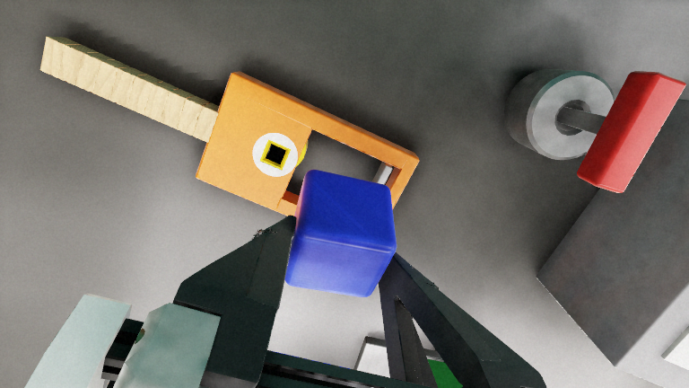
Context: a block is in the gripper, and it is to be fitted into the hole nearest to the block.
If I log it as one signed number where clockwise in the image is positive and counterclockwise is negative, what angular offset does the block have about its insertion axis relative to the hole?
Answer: -10°

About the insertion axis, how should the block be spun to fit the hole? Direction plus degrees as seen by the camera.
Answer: CW 10°

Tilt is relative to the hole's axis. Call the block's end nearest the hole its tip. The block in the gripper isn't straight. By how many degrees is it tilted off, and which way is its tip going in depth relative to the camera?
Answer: 22°, tip toward the camera

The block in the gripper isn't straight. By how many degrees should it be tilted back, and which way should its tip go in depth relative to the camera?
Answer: 22°, tip away from the camera

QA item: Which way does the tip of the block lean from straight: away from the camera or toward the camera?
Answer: The tip leans 22° toward the camera.
